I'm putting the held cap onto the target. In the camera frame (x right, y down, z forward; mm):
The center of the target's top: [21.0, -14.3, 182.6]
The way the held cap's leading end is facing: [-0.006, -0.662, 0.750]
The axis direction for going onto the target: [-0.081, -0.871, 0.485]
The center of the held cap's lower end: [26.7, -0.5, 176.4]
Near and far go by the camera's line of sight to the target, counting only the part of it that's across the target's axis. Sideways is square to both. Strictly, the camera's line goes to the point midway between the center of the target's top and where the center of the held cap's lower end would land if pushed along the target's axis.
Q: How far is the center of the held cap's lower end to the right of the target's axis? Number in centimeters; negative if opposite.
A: 0.42
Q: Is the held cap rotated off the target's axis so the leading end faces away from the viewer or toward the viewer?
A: away
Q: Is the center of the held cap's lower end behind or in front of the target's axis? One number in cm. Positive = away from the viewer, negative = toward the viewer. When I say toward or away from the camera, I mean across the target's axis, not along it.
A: 0.22
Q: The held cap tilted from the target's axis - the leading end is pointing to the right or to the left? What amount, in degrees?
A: 0 deg
